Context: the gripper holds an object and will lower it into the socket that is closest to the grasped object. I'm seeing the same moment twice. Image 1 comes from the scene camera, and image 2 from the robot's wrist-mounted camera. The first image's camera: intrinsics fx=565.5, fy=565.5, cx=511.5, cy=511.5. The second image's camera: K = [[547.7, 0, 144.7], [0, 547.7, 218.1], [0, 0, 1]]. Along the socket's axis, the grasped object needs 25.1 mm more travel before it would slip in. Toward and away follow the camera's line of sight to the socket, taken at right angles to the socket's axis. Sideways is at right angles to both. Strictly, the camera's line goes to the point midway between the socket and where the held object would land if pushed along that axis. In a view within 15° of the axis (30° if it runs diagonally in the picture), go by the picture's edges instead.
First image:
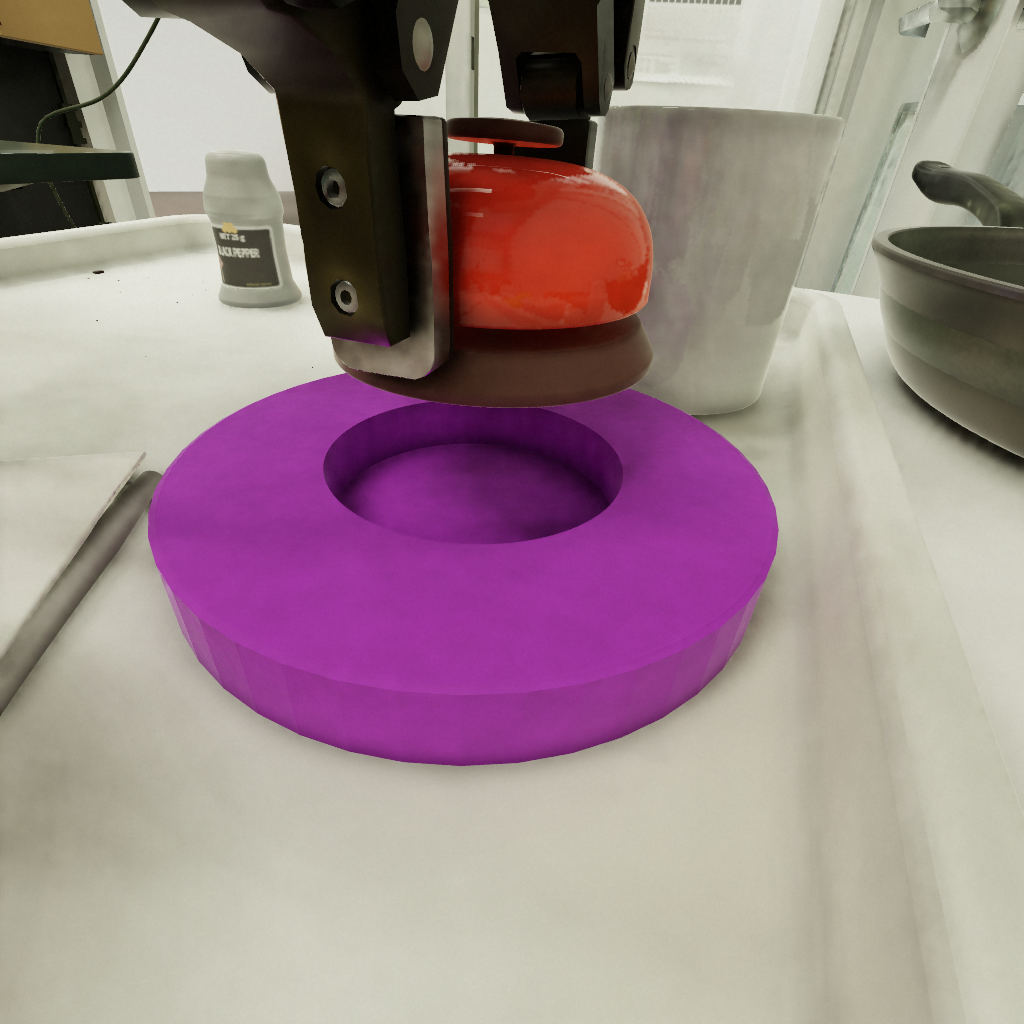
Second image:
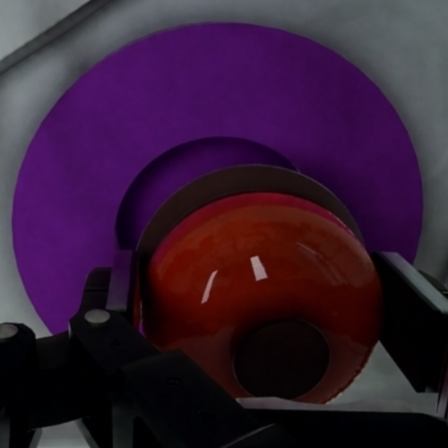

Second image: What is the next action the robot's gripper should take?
Shift the object 5.1 mm to the left and 3.4 mm toward the viewer. Then slide it straight in.

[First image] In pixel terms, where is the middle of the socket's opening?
(475, 457)

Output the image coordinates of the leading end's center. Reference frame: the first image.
(493, 352)

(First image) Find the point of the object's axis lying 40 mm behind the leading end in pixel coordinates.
(498, 147)

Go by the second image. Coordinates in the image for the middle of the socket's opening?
(216, 239)

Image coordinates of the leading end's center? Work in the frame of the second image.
(245, 276)

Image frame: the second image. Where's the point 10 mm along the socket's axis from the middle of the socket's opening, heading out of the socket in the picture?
(220, 251)

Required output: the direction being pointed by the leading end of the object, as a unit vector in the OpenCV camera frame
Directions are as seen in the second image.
[-0.01, -0.35, 0.94]

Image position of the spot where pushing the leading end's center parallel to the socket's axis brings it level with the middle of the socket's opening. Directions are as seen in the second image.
(233, 243)

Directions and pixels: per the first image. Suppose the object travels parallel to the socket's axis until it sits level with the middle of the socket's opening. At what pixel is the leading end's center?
(490, 448)
